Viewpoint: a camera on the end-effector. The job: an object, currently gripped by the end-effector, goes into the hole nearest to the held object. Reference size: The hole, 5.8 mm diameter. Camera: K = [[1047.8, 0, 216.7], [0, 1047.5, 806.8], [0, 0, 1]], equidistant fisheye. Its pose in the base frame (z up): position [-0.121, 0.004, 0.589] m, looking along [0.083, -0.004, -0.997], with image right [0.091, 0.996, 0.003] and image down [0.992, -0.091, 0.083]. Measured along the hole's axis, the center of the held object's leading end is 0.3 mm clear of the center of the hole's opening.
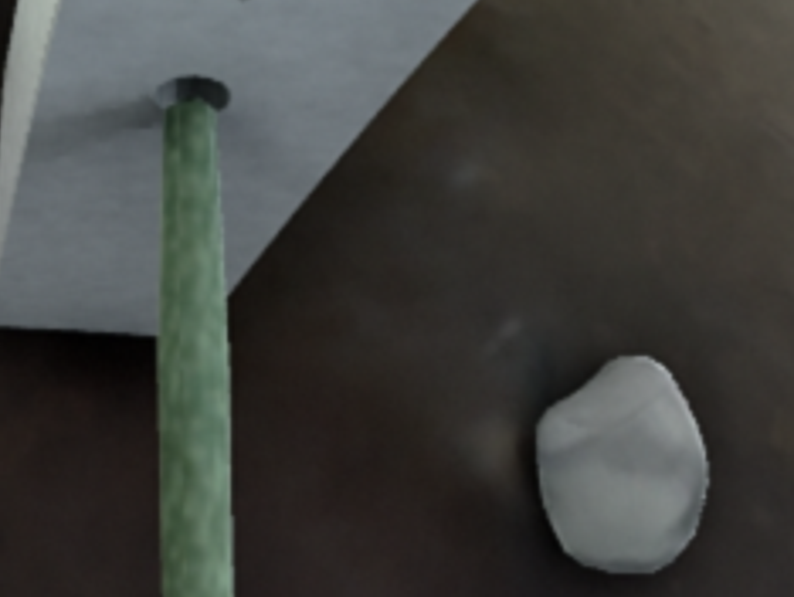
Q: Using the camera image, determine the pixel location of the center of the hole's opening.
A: (192, 96)
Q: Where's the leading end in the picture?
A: (189, 101)
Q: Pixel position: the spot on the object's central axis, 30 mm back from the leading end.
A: (195, 474)
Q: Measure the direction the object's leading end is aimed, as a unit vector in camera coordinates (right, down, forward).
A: [-0.02, -0.97, -0.25]
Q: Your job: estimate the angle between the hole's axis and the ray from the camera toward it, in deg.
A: 56°
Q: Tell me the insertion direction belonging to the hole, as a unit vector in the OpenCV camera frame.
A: [0.00, -1.00, -0.08]
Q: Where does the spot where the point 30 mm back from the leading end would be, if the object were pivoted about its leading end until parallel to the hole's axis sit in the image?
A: (185, 464)
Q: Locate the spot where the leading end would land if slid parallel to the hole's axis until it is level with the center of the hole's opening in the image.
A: (189, 98)
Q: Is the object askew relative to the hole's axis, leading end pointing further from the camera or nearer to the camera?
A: nearer
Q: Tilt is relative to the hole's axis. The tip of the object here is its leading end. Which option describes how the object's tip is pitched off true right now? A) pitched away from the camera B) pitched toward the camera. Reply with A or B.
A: B
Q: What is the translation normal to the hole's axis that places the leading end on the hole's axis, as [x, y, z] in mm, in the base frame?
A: [0.0, 0.3, 0.3]
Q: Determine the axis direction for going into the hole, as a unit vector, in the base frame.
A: [-1.00, 0.09, 0.00]
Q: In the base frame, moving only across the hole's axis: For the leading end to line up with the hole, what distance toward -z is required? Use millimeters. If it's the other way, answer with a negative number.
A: 0
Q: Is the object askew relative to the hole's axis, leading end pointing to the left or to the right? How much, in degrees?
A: left, 1°
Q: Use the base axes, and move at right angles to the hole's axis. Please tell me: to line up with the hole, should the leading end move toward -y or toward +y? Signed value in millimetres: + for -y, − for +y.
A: 0
